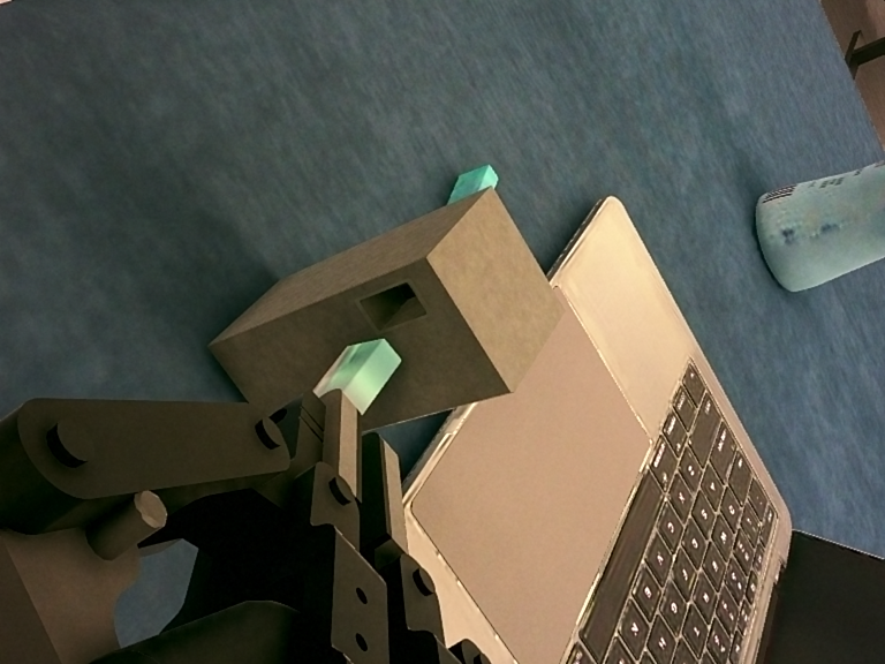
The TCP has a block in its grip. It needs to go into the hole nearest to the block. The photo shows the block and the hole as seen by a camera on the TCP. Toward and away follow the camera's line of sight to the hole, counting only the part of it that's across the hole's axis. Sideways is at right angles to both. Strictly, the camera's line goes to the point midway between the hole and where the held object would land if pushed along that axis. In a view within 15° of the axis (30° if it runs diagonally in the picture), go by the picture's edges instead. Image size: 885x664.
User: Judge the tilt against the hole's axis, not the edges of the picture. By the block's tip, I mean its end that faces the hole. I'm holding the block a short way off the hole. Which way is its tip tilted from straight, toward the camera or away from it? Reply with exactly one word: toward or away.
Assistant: toward
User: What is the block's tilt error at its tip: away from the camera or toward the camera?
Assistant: The tip is off by 12° toward the camera.
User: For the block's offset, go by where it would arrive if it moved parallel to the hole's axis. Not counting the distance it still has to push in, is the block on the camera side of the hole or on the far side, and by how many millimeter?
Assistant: On the far side, 9.9 mm.
